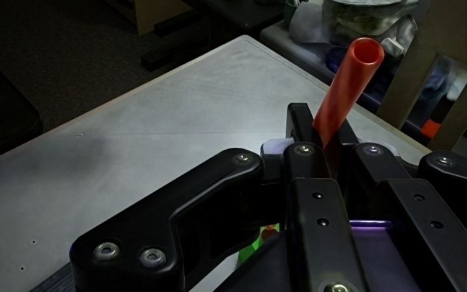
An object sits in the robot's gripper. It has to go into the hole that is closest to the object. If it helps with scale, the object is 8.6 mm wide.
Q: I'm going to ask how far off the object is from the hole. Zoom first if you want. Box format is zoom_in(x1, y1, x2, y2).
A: zoom_in(220, 170, 320, 270)
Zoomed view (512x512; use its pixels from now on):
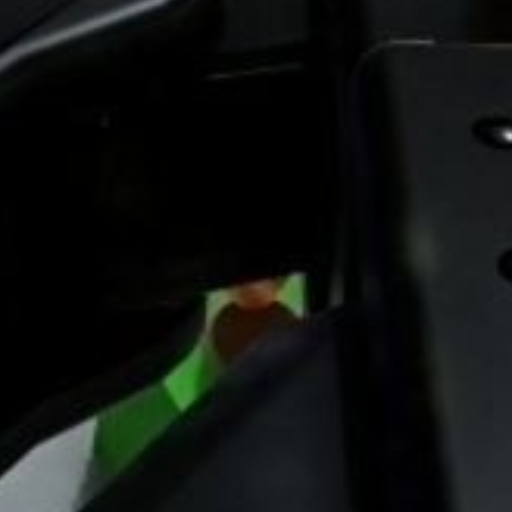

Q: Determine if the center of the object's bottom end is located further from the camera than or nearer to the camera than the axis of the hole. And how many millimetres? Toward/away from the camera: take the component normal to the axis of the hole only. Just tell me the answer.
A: Further, 5.1 mm

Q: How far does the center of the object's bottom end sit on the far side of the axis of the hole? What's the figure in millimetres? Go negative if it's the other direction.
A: +5.1

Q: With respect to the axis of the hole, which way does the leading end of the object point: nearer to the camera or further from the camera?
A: Further

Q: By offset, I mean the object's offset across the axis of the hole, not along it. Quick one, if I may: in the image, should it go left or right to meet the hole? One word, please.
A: right

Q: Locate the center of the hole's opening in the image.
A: (259,337)

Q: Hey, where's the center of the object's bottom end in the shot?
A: (252,279)

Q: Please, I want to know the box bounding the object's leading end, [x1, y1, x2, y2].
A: [222, 249, 282, 308]

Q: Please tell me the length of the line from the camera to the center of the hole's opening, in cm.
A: 32.6 cm

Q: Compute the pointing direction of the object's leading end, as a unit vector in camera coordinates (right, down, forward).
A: [-0.03, 0.35, 0.94]

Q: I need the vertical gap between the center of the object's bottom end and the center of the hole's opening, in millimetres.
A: 6.2 mm

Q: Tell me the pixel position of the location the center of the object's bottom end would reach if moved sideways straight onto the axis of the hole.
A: (265,314)

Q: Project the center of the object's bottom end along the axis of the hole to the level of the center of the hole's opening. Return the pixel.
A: (246,302)

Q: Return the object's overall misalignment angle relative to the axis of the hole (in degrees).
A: 22°
